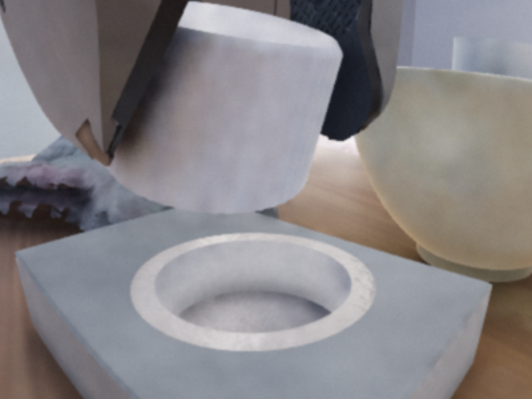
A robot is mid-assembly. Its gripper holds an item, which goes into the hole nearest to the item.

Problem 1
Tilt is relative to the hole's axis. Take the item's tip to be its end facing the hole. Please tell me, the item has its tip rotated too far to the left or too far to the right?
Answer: Too far to the left.
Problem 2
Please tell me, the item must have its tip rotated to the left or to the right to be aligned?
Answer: To the right.
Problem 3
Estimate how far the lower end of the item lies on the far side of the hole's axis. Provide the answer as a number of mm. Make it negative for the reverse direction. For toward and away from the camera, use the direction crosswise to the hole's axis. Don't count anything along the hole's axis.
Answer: -3.7
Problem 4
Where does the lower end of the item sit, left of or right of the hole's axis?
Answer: left
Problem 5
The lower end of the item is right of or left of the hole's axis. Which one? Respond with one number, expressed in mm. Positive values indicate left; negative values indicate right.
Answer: 8.3
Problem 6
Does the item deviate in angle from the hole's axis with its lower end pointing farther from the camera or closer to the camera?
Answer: farther
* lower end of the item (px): (206, 154)
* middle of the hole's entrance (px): (252, 276)
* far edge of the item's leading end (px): (215, 117)
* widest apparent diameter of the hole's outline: 198 px
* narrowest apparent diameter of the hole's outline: 93 px
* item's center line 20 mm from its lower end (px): (226, 42)
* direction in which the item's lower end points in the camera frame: [-0.28, 0.83, 0.48]
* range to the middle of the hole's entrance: 8.5 cm
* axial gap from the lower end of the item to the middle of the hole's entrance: 26.0 mm
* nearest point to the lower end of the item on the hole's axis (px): (252, 150)
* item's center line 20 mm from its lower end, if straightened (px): (209, 39)
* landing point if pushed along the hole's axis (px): (212, 286)
